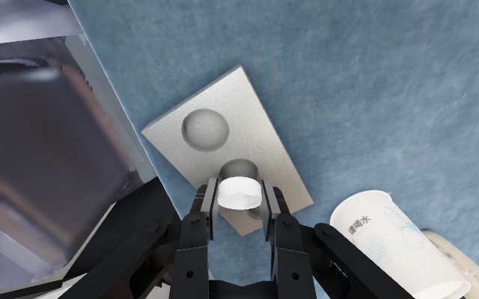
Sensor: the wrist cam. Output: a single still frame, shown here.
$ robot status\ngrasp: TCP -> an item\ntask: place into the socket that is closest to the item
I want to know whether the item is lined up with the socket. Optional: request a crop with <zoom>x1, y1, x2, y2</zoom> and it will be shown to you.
<zoom>170, 120, 270, 220</zoom>
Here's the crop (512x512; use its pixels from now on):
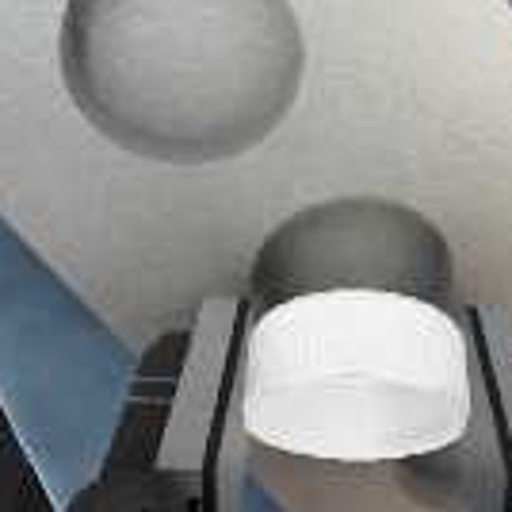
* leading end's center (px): (356, 334)
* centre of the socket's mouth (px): (352, 284)
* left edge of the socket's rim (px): (250, 300)
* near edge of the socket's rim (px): (339, 197)
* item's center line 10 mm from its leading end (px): (356, 399)
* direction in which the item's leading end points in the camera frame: [0.01, -0.80, 0.60]

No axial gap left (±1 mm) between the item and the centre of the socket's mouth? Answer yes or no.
no
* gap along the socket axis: 12.2 mm
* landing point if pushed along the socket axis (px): (349, 284)

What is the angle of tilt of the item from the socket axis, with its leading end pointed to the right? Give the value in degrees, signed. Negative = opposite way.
8

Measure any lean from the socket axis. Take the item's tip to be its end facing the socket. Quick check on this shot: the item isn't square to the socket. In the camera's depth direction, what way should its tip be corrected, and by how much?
Away from the camera, 24°

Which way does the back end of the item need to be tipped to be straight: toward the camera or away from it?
The back end needs to be tipped toward the camera.

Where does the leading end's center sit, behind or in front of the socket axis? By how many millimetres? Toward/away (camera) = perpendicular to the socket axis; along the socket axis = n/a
0.1 mm in front
